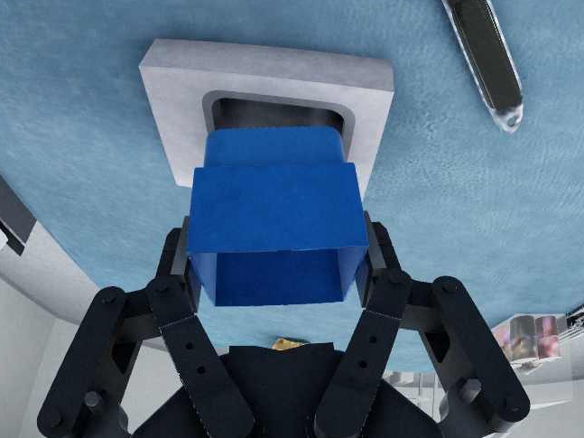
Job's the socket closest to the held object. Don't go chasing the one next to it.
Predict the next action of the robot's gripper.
Tilt the held object's tail end 11° to the left, pivoting on its leading end. Move the held object 0.6 mm to the left and 2.8 mm nearer to the camera. Then push it straight in.
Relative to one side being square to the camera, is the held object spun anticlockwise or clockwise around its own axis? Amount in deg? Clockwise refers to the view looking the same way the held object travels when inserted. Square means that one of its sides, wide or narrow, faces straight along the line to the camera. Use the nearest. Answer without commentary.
0°
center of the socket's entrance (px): (277, 148)
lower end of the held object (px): (274, 168)
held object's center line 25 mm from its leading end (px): (275, 214)
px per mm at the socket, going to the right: 2.1
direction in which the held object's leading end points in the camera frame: [-0.04, -0.76, 0.64]
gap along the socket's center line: 10.5 mm
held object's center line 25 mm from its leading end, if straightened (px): (264, 213)
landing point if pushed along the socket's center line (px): (277, 151)
